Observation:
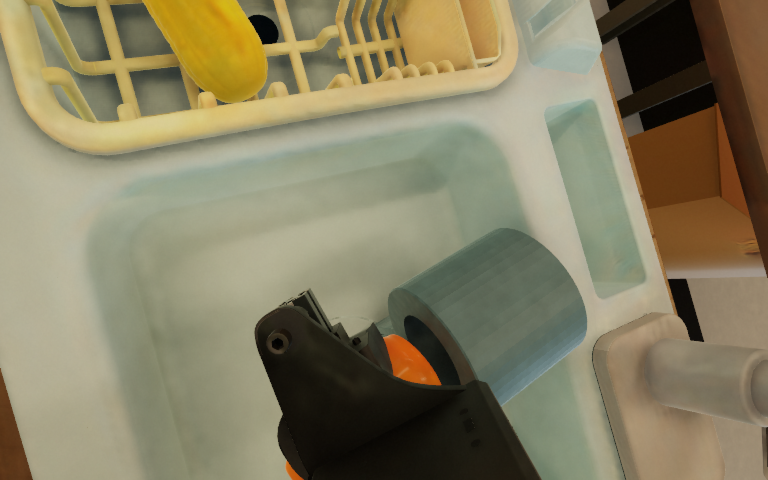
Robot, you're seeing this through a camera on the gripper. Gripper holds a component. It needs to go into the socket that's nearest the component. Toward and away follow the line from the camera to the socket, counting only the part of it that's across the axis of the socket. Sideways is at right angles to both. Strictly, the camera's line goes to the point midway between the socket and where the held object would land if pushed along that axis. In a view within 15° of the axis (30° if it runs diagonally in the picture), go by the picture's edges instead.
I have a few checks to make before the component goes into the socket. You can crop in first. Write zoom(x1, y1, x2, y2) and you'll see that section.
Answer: zoom(180, 140, 520, 480)
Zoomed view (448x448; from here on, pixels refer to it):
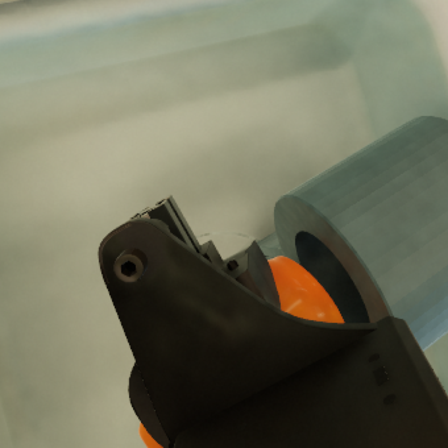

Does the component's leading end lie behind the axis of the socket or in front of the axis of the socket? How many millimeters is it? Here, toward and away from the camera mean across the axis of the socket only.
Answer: 1.9 mm behind

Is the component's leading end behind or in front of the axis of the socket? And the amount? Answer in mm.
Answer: 1.9 mm behind
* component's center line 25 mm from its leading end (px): (246, 354)
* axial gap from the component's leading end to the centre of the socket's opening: 6.0 mm
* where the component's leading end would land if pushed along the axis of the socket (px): (328, 284)
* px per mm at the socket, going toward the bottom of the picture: 3.6

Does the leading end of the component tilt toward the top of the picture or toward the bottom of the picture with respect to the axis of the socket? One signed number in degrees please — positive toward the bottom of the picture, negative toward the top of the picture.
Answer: -7

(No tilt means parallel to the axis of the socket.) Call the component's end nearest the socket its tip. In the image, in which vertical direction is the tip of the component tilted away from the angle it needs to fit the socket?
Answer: Up
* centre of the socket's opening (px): (330, 284)
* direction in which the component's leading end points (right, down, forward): [0.74, -0.52, 0.42]
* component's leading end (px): (311, 295)

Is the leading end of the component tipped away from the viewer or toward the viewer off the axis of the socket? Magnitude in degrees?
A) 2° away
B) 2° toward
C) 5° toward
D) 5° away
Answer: A
